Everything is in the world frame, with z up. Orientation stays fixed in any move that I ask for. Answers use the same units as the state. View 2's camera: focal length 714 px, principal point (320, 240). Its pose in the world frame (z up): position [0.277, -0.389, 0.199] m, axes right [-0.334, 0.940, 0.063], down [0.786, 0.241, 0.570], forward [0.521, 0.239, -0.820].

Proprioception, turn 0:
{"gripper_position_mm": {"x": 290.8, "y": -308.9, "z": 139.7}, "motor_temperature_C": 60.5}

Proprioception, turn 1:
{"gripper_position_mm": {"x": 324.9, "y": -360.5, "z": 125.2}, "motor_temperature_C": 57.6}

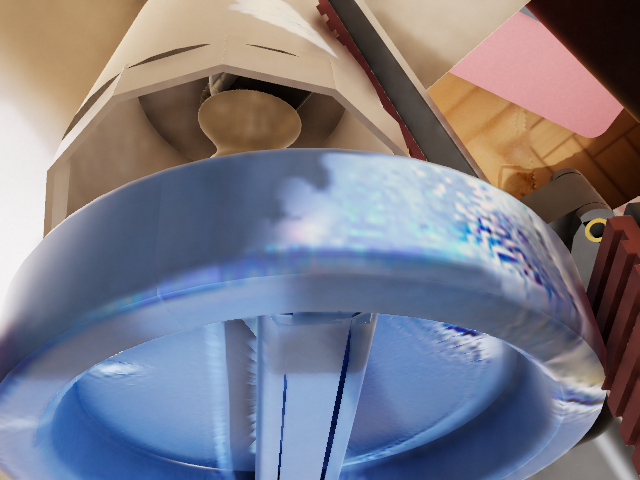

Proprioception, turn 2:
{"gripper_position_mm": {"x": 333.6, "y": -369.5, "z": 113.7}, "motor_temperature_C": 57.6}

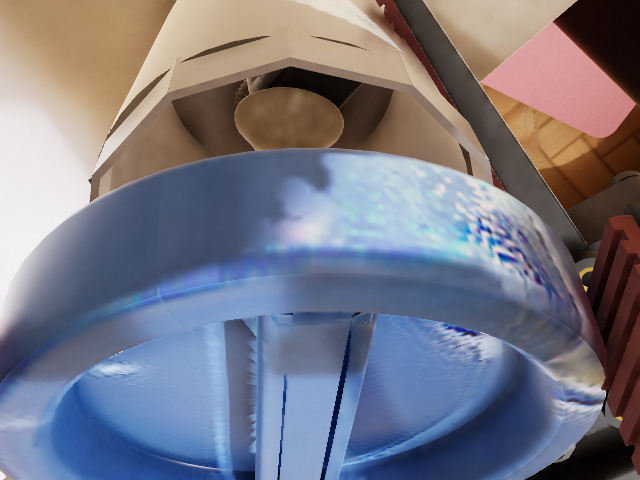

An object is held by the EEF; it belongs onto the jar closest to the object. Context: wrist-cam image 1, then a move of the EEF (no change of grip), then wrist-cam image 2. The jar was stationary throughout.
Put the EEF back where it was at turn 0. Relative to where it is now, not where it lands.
{"x": -42.8, "y": 60.6, "z": 26.0}
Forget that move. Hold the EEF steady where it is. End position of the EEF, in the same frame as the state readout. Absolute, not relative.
{"x": 333.6, "y": -369.5, "z": 113.7}
